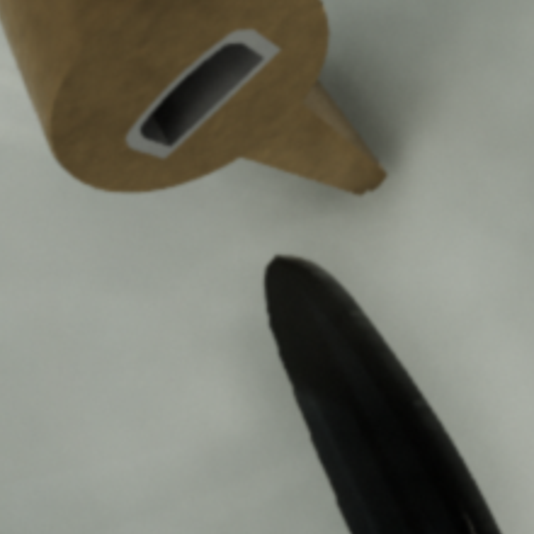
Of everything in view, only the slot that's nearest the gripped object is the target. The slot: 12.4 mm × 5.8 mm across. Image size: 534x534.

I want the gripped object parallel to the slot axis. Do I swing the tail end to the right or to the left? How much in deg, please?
right, 1 degree
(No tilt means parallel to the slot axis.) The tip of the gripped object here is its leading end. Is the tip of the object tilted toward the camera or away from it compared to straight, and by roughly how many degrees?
Away from the camera, 2°
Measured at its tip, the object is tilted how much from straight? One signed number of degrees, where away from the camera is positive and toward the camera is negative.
+2°
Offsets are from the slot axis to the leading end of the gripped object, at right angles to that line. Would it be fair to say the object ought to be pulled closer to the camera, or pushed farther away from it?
pulled
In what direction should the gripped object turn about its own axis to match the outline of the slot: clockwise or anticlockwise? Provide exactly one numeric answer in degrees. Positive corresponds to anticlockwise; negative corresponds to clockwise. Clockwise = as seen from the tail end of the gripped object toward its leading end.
-10
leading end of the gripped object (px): (276, 259)
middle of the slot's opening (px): (198, 94)
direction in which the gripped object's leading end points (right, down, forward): [-0.42, -0.82, 0.38]
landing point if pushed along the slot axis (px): (224, 171)
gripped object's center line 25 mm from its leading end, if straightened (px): (403, 481)
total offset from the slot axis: 14 mm
